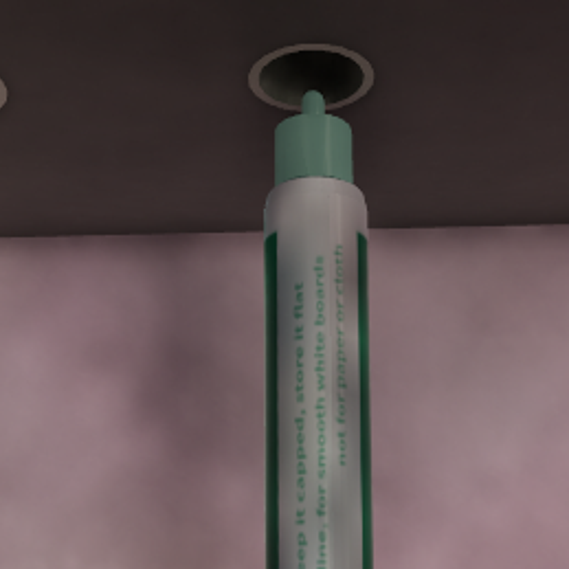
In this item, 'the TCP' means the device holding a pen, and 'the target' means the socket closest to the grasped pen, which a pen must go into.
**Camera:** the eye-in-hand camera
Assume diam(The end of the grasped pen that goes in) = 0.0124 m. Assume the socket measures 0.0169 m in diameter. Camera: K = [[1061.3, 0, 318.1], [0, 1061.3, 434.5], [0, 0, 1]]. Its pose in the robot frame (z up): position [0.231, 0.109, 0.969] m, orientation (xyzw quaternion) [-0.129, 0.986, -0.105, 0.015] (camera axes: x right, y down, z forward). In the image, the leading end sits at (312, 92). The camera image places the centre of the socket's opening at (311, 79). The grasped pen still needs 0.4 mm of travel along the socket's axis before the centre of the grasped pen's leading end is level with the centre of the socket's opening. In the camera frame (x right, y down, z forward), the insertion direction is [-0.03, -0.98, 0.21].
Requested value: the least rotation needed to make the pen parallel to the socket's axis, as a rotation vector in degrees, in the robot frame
[0, 0, 1]

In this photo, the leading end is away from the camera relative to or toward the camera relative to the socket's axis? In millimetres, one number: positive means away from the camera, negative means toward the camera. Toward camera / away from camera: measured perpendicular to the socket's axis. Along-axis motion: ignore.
3

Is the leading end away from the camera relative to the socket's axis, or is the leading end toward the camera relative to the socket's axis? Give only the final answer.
away

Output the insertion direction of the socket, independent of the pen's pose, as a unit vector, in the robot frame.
[0.29, -0.96, 0.00]

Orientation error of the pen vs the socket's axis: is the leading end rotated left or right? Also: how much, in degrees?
1° right

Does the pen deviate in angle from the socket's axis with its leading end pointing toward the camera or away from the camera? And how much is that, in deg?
0°

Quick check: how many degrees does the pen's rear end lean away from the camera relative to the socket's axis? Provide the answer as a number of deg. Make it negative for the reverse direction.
0
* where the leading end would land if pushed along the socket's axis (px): (312, 89)
